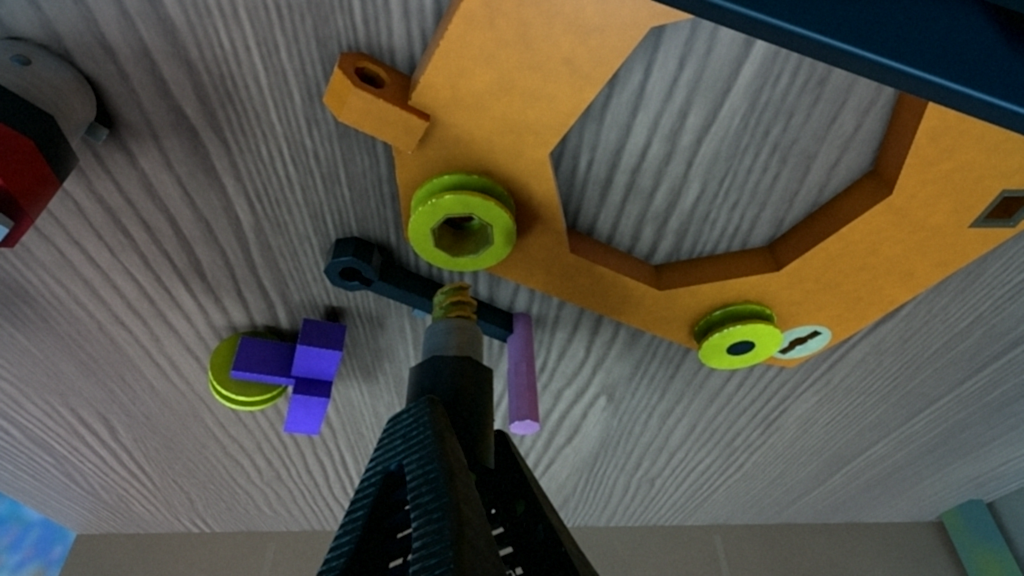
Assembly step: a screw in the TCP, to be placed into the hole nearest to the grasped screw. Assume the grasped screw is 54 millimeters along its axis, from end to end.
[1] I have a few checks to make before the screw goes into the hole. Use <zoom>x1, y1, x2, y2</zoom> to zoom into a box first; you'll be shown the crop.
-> <zoom>310, 140, 640, 470</zoom>
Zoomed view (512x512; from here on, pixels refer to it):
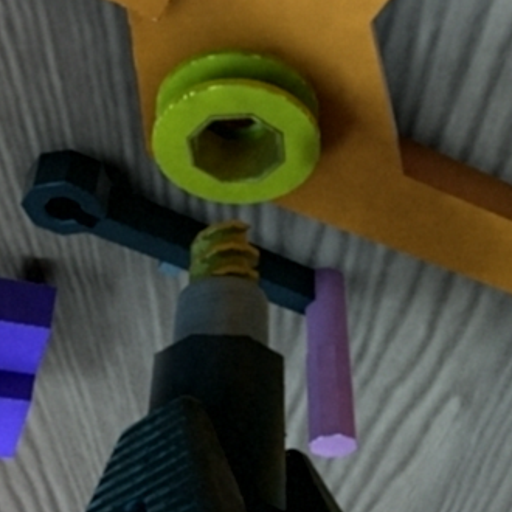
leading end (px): (225, 235)
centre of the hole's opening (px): (236, 151)
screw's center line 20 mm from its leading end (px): (221, 327)
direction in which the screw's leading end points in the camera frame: [-0.03, -0.77, 0.64]
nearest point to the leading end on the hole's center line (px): (233, 245)
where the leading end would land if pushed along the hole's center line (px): (229, 140)
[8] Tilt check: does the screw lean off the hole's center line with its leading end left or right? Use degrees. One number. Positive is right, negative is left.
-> 0.3
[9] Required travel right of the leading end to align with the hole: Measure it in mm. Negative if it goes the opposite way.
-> 2
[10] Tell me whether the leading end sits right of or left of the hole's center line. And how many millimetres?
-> 2 mm left
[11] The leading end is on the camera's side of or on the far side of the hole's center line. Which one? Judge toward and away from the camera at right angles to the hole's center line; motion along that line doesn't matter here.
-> camera's side
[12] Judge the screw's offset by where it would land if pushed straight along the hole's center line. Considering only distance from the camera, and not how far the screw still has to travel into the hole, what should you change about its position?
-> Move it farther from the camera
